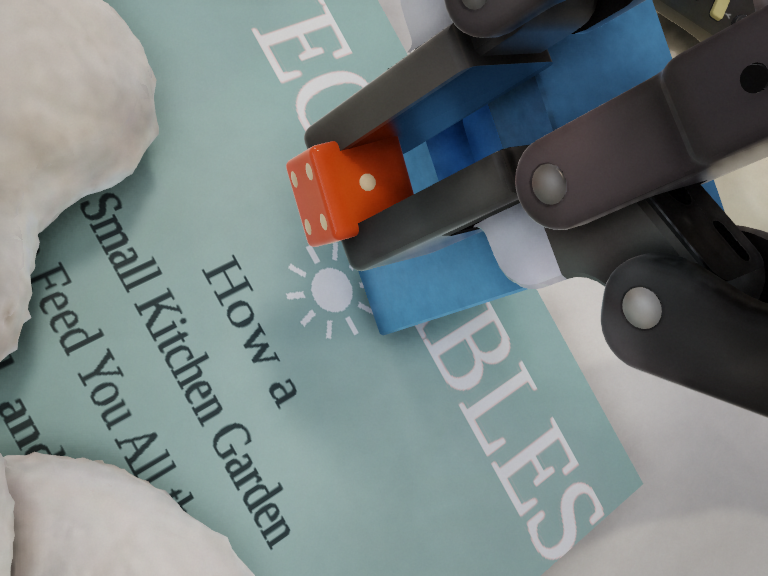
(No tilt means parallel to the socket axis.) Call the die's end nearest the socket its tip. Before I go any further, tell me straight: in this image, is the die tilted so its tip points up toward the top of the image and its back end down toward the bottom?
Yes

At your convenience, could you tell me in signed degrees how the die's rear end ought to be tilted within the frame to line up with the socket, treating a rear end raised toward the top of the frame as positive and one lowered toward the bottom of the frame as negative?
+1.8°

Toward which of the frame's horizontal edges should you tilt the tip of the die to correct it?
Toward the bottom edge

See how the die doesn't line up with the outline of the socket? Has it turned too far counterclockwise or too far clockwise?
clockwise

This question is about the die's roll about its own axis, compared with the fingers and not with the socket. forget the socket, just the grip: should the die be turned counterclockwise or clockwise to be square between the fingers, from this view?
counterclockwise

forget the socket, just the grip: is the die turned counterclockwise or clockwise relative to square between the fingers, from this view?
clockwise

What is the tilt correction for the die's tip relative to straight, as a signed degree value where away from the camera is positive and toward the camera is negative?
+6.8°

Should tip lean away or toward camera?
away
